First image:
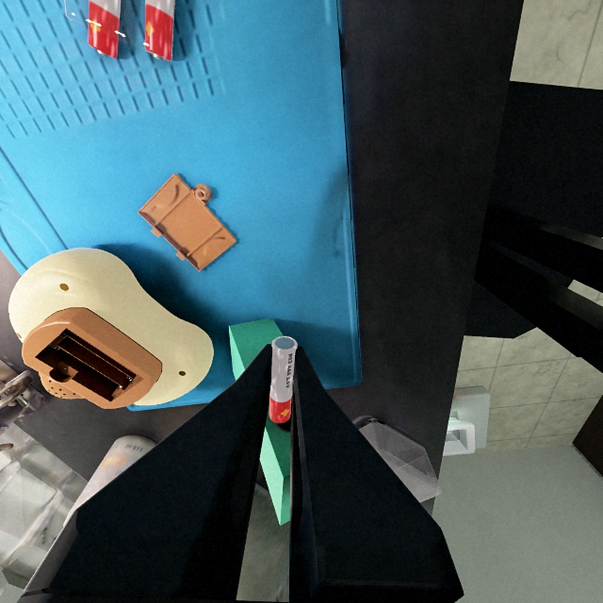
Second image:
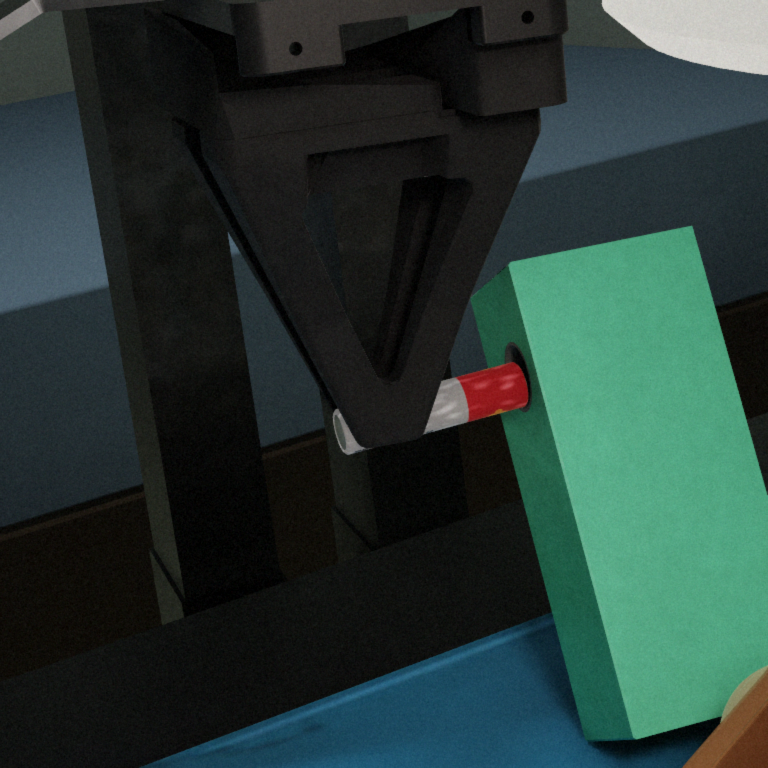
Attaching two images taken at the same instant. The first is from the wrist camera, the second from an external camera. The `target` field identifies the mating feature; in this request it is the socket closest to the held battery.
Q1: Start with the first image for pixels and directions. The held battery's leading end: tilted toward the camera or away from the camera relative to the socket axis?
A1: Toward

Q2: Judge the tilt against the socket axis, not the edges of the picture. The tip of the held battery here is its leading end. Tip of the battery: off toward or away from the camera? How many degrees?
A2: Toward, 3°

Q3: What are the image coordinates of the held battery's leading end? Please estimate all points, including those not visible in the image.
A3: (279, 416)

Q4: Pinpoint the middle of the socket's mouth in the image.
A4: (290, 417)

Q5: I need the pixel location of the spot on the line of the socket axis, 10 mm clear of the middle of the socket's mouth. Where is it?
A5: (291, 403)

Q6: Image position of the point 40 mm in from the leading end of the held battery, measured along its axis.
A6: (284, 350)

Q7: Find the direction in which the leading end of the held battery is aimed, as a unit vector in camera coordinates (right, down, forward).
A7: [-0.09, 0.88, 0.46]

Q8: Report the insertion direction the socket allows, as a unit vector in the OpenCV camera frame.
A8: [-0.07, 0.86, 0.51]

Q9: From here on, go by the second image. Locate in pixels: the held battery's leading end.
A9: (524, 382)

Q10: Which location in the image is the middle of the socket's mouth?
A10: (518, 377)

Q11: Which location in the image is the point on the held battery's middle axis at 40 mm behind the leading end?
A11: (356, 428)

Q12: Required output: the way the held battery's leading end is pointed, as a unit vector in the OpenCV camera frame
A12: [0.94, -0.25, 0.23]

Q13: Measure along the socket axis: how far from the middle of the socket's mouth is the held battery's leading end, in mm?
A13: 1 mm

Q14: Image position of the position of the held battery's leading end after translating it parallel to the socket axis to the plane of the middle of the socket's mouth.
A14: (526, 382)

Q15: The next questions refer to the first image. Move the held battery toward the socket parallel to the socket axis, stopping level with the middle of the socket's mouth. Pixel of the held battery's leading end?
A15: (279, 416)
